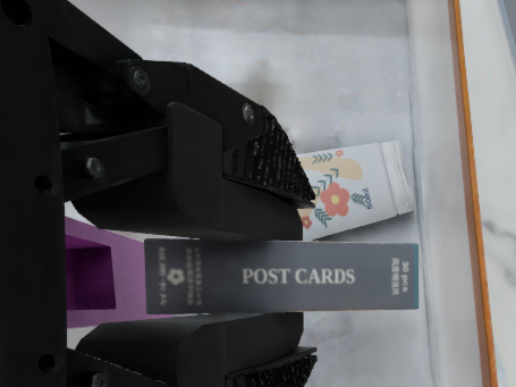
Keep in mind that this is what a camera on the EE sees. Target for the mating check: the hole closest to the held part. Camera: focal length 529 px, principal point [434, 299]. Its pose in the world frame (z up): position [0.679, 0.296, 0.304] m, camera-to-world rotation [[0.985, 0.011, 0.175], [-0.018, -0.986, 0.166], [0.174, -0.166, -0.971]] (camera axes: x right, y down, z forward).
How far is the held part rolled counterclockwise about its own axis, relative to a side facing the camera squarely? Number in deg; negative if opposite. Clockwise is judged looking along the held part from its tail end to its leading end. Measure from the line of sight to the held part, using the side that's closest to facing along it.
0
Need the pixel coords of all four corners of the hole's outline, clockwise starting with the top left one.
[27, 223], [110, 246], [116, 309], [34, 310]
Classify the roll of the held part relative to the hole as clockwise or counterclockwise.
Counterclockwise
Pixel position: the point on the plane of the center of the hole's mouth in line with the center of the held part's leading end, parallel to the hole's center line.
[80, 282]
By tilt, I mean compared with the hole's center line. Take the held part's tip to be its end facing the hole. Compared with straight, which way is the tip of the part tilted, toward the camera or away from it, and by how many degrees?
Toward the camera, 8°
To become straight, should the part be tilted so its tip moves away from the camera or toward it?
It should be tilted so its tip moves away from the camera.
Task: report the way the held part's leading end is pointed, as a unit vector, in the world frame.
[-0.99, -0.05, 0.15]
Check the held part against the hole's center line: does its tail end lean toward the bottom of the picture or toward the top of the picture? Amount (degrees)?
4° down
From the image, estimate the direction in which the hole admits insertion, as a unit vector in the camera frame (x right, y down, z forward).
[-0.98, 0.09, -0.19]
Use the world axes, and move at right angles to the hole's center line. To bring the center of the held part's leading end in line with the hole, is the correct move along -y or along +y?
+y
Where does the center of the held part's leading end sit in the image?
[159, 276]
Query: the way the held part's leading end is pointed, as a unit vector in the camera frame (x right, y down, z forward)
[-0.95, 0.02, -0.33]
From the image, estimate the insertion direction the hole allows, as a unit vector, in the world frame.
[-1.00, -0.10, 0.00]
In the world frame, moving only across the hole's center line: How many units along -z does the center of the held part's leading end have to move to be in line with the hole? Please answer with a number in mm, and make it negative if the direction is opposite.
-1.3
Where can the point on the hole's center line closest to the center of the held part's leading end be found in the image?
[158, 267]
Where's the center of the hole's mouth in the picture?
[78, 273]
